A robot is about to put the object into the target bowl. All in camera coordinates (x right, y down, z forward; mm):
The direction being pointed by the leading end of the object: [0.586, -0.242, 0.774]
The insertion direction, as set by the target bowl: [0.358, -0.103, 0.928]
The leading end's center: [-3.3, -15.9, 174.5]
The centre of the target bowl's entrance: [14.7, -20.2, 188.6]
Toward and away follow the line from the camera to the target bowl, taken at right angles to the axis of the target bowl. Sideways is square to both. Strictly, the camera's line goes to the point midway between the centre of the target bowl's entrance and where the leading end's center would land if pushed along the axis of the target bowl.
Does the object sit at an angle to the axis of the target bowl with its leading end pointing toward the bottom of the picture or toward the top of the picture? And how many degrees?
8 degrees up
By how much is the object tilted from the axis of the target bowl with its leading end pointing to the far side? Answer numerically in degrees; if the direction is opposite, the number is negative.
-16
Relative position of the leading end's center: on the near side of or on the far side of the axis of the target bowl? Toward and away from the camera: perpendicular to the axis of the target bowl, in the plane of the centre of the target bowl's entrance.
far side
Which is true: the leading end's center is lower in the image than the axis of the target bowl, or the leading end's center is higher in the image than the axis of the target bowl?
lower
